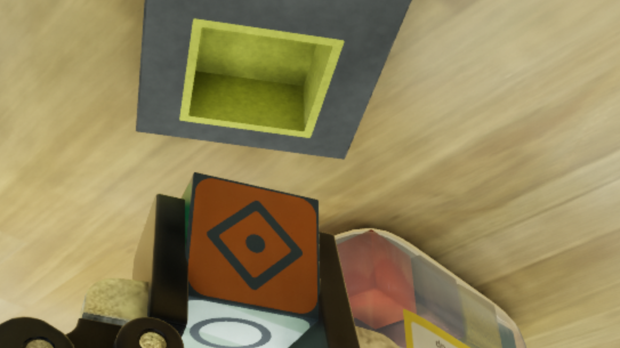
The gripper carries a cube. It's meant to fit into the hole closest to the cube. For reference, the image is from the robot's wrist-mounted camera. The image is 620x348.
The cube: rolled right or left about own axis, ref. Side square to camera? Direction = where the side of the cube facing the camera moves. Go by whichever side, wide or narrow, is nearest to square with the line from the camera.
right
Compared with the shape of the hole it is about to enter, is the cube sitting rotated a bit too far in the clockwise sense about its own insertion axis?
Yes
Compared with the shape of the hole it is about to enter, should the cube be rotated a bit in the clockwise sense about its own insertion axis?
No
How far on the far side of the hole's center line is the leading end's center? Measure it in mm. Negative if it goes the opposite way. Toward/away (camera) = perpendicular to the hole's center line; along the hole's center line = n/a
8
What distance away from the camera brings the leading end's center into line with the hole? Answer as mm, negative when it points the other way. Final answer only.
-8
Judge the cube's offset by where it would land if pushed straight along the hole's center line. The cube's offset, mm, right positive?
-3 mm
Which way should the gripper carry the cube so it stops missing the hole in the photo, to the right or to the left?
It should carry it to the right.
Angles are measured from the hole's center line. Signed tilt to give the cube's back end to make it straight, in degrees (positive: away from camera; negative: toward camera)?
-3°
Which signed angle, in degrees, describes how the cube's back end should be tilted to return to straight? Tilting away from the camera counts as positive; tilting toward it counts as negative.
-3°
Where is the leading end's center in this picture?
(237, 217)
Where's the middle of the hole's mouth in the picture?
(256, 83)
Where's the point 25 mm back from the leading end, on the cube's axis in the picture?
(231, 316)
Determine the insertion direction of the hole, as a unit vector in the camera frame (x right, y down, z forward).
[0.06, -0.78, 0.62]
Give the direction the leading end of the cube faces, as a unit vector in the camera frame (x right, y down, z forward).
[0.05, -0.82, 0.57]
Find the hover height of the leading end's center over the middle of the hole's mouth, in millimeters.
36 mm
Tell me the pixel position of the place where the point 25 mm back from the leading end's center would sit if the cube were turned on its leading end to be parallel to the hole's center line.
(231, 313)
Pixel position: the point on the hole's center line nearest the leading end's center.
(251, 196)
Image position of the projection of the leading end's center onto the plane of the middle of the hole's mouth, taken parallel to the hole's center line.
(243, 105)
